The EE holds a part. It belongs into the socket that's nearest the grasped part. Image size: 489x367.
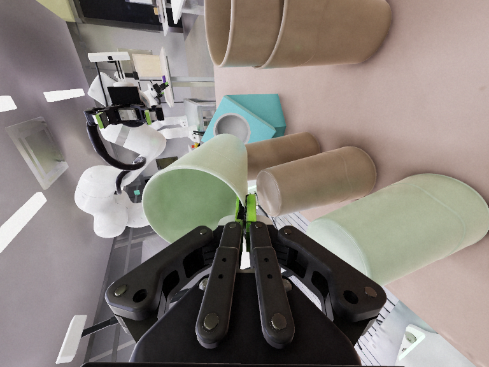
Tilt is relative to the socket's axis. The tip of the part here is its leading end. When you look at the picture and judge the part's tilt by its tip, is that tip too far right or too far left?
The tip is too far right.
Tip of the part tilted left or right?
Right
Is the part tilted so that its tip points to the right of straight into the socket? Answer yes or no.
yes
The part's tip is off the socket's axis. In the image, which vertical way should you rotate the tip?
Up
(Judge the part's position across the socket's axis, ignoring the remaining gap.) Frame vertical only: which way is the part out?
Toward the bottom
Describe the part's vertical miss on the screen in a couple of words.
Too far down
